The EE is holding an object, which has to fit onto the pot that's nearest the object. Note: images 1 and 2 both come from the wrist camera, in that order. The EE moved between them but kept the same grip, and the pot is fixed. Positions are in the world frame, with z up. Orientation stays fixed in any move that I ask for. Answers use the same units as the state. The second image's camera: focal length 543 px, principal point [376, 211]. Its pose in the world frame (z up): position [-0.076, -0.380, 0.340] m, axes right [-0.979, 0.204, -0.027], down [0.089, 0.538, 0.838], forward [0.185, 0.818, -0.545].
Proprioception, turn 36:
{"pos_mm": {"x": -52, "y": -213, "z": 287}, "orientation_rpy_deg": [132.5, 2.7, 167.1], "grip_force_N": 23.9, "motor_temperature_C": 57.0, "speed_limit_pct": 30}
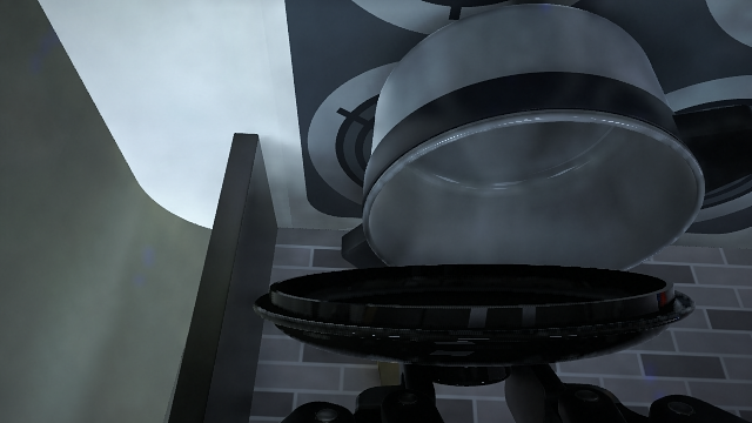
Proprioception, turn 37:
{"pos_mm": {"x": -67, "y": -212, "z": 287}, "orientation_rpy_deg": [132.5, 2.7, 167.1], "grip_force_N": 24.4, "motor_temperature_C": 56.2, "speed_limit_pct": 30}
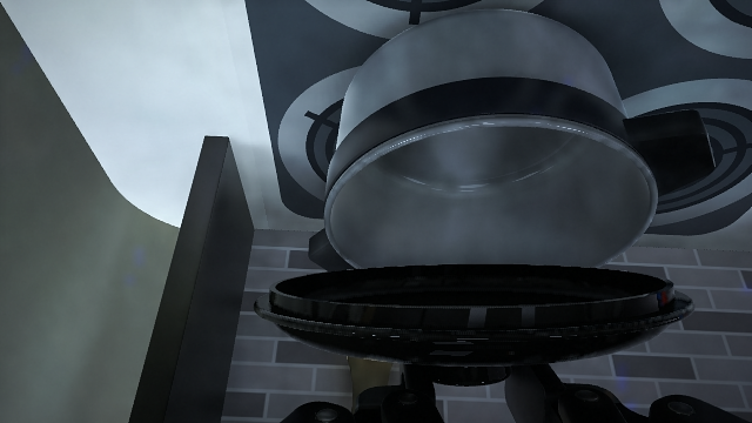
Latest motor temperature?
56.2 C
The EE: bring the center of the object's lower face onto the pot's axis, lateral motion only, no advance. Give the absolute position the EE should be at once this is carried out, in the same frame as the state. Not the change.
{"x": -75, "y": -182, "z": 287}
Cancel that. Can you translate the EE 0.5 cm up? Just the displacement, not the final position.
{"x": 0, "y": 0, "z": 5}
